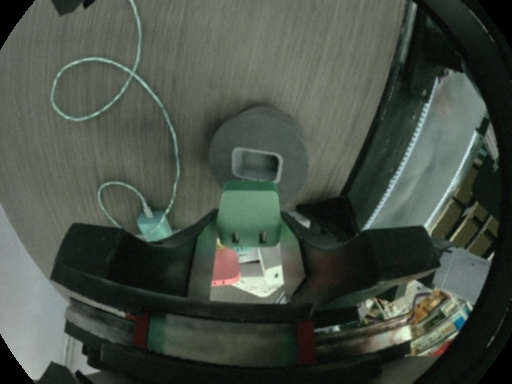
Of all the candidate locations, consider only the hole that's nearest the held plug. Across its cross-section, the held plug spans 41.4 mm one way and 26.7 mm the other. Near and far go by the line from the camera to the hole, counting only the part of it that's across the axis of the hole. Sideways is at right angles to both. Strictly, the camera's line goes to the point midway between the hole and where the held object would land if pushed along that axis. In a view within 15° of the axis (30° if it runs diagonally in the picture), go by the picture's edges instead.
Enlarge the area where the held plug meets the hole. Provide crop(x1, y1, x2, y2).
crop(210, 130, 330, 250)
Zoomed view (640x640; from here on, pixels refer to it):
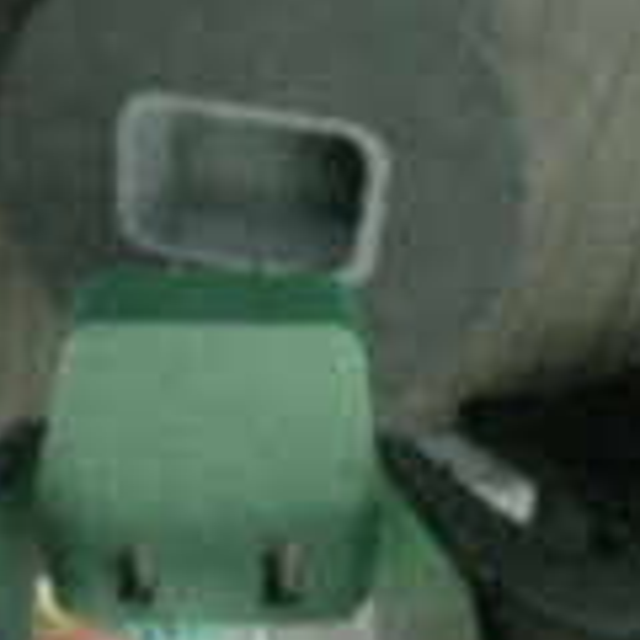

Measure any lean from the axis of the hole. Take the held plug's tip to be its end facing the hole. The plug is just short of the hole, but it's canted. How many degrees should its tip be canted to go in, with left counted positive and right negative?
-17°

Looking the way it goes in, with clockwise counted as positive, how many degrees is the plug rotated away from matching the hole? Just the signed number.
-3

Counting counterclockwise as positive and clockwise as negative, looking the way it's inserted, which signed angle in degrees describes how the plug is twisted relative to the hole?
3°
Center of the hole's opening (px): (246, 191)
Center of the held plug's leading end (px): (217, 270)
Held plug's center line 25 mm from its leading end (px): (214, 374)
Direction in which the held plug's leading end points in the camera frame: [0.00, -0.64, 0.77]
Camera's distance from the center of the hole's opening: 19.3 cm
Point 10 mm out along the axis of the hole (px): (231, 214)
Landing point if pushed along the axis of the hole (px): (253, 210)
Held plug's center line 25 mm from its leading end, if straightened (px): (169, 352)
